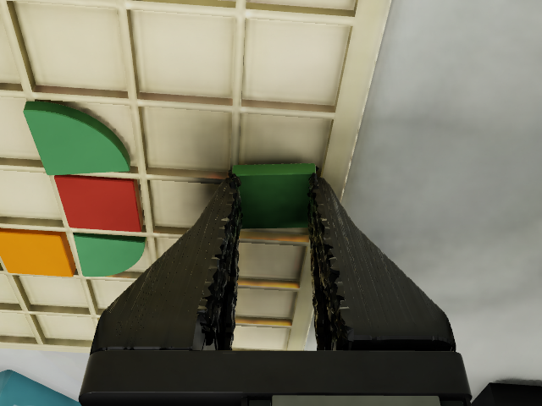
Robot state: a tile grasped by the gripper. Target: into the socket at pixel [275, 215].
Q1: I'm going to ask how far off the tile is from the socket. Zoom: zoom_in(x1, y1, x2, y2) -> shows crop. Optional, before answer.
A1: zoom_in(180, 90, 360, 270)
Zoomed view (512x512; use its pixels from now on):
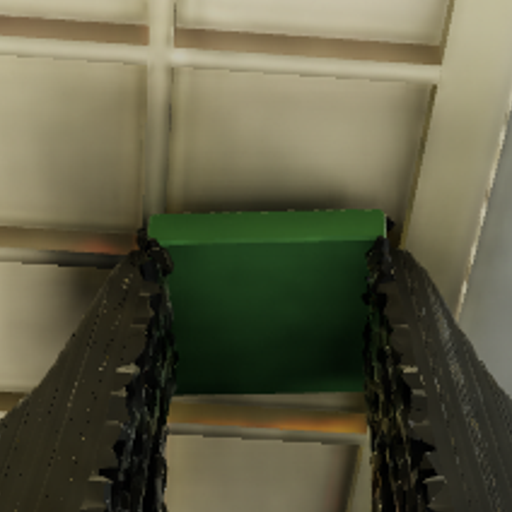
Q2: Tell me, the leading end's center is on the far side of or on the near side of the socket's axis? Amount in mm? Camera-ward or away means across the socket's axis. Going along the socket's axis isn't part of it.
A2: near side, 12.9 mm
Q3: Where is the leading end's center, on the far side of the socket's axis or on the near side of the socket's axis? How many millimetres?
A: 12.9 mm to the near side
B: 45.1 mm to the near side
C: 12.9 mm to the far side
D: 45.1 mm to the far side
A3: A
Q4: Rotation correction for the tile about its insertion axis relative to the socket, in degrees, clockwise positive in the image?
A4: +6
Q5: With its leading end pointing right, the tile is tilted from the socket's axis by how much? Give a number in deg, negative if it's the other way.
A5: -1
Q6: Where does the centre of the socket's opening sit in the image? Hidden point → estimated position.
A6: (269, 357)
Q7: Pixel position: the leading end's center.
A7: (269, 291)
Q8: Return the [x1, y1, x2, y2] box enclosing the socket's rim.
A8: [154, 270, 397, 435]
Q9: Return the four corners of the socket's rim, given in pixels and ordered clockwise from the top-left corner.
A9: (160, 270), (397, 286), (368, 435), (154, 421)
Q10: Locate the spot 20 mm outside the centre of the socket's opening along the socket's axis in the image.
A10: (266, 487)
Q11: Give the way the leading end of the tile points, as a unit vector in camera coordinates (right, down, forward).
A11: [0.00, -0.73, 0.68]
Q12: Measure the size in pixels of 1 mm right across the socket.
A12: 8.2
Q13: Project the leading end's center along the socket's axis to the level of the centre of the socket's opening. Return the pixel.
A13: (270, 283)
